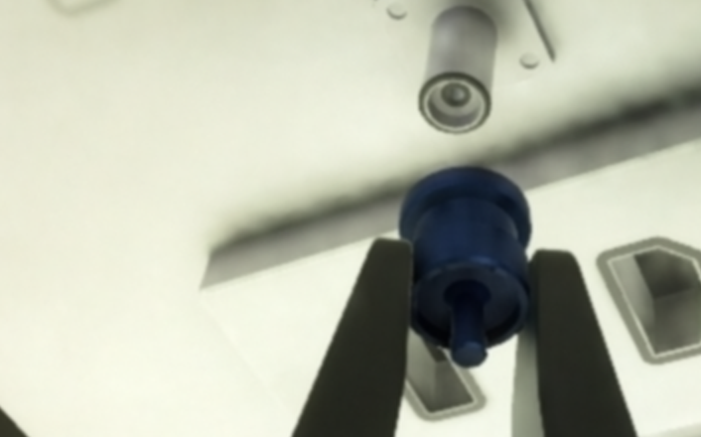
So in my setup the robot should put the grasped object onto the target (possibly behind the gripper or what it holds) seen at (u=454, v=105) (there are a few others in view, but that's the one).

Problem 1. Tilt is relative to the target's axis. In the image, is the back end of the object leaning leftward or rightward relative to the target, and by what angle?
Rightward, 5°
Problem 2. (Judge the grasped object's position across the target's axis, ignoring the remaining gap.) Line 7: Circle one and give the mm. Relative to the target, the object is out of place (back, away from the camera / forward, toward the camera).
Back, away from the camera, 5.6 mm
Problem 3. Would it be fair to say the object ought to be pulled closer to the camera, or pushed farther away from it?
pulled
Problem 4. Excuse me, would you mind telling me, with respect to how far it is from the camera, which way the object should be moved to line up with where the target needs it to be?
Nearer the camera
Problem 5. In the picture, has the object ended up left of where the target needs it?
No
